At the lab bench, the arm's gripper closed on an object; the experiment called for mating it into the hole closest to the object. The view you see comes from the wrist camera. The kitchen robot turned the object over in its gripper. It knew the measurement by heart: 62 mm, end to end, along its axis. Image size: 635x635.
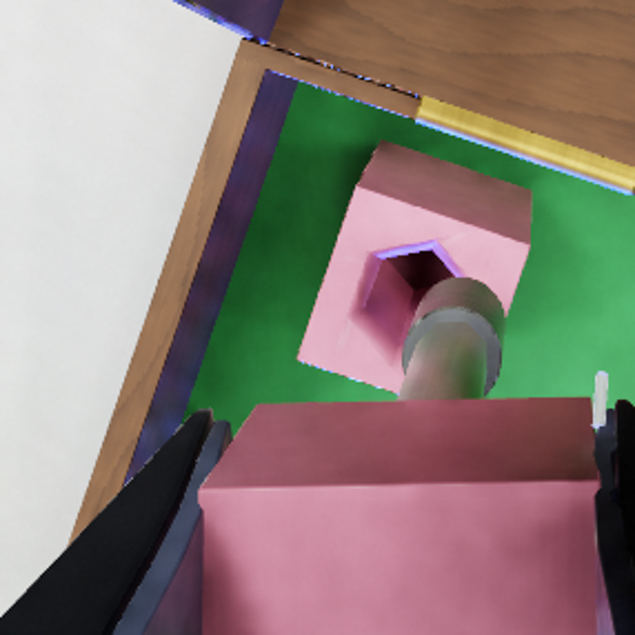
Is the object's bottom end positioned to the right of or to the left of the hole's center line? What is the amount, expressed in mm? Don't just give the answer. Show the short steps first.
Leading end at [460, 323], hole at [413, 303]
Gap along the axis ≈ 18.3 mm
Pushed straight in, it lands at [469, 269]
Its miss has a component of 47.4 px to the right
Scale that way ≈ 7.13 px/mm
Offset = 47.4 / 7.13 = 6.6 mm
Answer: 6.6 mm right

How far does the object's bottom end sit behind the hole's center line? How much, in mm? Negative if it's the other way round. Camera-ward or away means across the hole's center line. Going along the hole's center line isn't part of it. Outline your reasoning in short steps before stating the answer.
Leading end at [460, 323], hole at [413, 303]
Gap along the axis ≈ 18.3 mm
Pushed straight in, it lands at [469, 269]
Its miss has a component of 45.0 px toward the viewer
Scale that way ≈ 7.12 px/mm
Offset = 45.0 / 7.12 = 6.3 mm
Answer: -6.3

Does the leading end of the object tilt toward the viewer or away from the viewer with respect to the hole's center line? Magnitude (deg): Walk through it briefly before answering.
Leading end at [460, 323]
50 mm back along its center line: [417, 495]
If it were straight, that would be at [418, 569]
The difference has a component of 69.2 px toward the viewer
At about 11.94 px/mm, that's 69.2 / 11.94 = 5.8 mm
Its tail end leans asin(5.8 / 50) = 7° that way, so its leading end points away from the viewer
Answer: 7° away
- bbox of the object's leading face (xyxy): [415, 276, 506, 370]
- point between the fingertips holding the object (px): [418, 457]
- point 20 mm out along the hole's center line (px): [395, 367]
